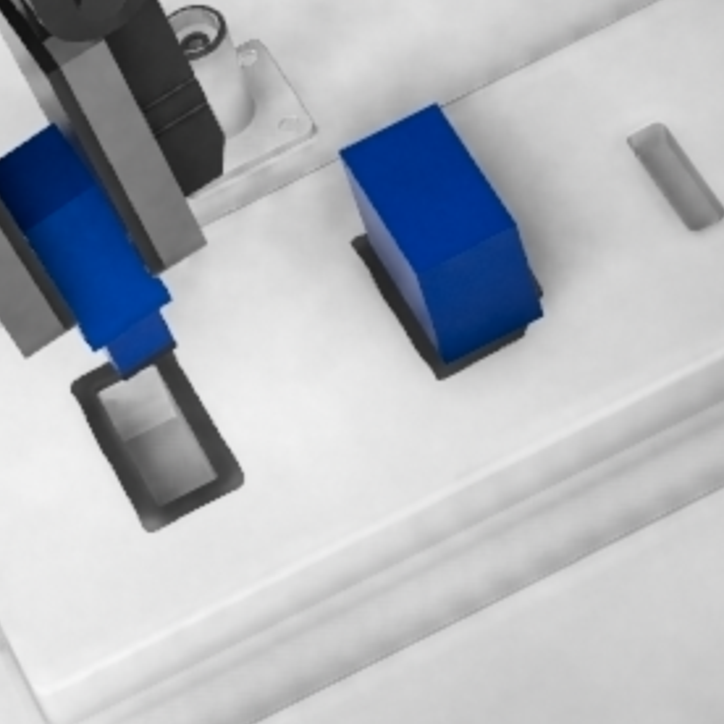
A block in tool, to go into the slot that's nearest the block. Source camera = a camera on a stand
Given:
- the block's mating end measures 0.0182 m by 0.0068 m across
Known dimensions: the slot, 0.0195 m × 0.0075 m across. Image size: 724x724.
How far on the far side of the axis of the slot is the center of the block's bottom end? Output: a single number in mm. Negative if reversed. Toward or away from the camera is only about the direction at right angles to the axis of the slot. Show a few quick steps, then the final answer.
Leading end at (109, 307), slot at (155, 432)
Gap along the axis ≈ 23.2 mm
Pushed straight in, it lands at (163, 435)
Its miss has a component of 6.0 px nearer to the camera
Scale that way ≈ 7.0 px/mm
Offset = 6.0 / 7.0 = 0.9 mm
So: -0.9

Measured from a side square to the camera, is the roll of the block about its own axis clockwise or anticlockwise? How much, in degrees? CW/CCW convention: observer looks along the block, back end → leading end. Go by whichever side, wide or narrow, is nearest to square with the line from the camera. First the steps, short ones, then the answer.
Across its leading end, its midline runs from (82, 324) to (135, 289)
Square to the camera, that would run from (81, 322) to (137, 291)
So it's rolled about 7° anticlockwise
So: anticlockwise, 7°

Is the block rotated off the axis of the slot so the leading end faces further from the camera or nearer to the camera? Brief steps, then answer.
If it were straight, the block would be seen about 41° from end-on
It's seen about 35° from end-on
Its back end leans 41 - 35 = 6° nearer to the camera, so its leading end points further from the camera
So: further

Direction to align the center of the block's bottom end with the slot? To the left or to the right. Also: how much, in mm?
left, 0.7 mm

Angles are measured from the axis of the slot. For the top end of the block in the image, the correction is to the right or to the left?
right

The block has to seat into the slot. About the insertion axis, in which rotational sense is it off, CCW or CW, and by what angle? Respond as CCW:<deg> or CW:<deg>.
CCW:7

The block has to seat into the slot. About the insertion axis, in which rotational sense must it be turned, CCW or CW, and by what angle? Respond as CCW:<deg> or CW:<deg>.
CW:7

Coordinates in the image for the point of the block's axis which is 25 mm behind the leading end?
(41, 182)

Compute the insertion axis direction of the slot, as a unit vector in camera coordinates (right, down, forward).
[0.27, 0.62, 0.74]

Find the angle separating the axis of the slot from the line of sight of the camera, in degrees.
40°

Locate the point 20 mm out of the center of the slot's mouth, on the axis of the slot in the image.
(109, 322)

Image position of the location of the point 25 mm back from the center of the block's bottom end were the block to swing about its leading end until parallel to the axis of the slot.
(46, 157)
